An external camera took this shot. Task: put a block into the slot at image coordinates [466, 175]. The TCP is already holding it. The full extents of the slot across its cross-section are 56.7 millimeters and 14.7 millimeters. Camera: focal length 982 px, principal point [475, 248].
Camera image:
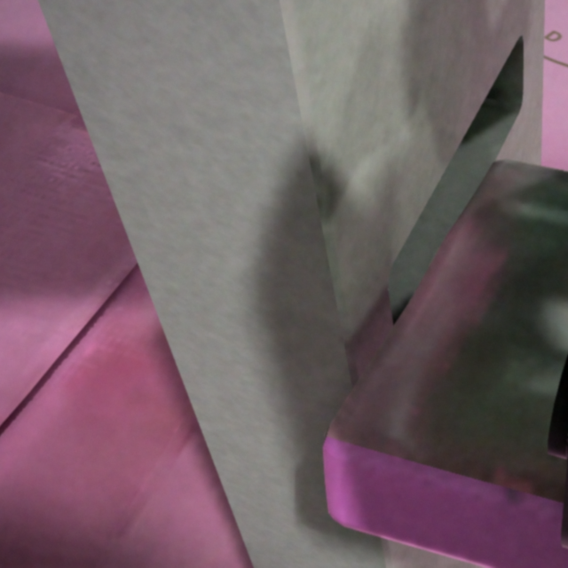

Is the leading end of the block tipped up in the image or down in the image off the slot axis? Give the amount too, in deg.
0 deg
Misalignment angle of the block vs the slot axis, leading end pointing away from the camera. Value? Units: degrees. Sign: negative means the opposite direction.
-1
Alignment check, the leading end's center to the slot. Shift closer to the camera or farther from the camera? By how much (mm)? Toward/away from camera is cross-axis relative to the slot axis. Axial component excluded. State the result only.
23.6 mm farther
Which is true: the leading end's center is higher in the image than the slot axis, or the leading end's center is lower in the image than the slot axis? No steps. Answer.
lower
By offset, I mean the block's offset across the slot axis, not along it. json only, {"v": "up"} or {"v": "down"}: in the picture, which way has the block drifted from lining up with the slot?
{"v": "down"}
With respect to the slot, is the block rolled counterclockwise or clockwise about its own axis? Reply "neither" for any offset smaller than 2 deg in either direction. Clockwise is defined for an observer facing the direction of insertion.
clockwise
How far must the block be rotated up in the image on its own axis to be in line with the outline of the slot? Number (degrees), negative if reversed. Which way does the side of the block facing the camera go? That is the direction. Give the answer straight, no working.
-9
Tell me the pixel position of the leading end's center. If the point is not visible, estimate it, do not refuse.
[418, 311]
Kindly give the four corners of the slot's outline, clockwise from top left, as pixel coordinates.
[523, 29], [523, 105], [396, 354], [386, 275]
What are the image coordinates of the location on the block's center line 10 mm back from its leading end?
[498, 330]
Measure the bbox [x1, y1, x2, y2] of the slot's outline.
[386, 29, 523, 354]
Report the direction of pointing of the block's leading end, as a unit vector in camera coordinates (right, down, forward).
[-0.95, -0.21, 0.23]
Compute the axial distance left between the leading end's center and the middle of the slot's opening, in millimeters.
4.3
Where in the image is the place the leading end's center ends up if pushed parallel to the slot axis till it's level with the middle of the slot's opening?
[384, 303]
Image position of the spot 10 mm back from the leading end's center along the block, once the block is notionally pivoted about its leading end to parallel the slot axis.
[498, 330]
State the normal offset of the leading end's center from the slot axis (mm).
30.1
